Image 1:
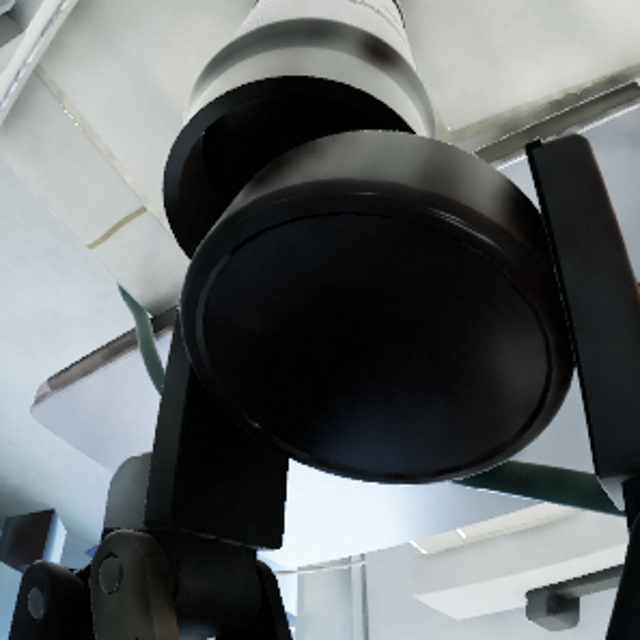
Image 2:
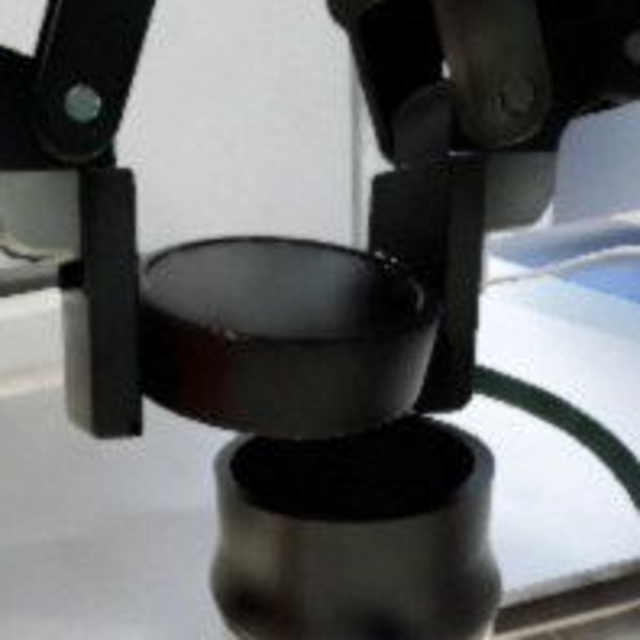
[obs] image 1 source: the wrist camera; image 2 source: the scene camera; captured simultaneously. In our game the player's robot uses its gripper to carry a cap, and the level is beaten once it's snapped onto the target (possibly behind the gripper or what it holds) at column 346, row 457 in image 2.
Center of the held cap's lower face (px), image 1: (386, 297)
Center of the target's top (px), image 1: (297, 209)
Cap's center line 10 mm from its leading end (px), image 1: (373, 350)
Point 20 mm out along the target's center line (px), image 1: (283, 306)
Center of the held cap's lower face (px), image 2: (264, 366)
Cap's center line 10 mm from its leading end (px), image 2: (274, 305)
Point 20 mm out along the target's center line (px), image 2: (346, 332)
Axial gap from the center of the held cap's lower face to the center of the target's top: 14 mm
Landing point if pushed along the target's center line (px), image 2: (267, 446)
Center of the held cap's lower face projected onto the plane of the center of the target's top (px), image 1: (382, 232)
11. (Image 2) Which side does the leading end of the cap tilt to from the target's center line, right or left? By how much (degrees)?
Left, 11°
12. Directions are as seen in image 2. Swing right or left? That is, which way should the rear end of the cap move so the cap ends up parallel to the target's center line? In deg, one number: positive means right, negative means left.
-11
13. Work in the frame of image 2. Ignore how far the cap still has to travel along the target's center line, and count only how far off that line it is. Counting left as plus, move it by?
-12 mm
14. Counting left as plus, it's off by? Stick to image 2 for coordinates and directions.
12 mm
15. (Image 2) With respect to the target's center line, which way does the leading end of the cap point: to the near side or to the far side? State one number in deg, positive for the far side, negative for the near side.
6
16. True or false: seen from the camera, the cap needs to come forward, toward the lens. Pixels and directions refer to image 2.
True
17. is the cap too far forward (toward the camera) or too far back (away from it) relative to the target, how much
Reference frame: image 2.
too far back, 5 mm
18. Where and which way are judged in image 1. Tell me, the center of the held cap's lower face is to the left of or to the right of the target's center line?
Right
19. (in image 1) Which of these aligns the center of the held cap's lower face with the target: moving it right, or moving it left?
Left
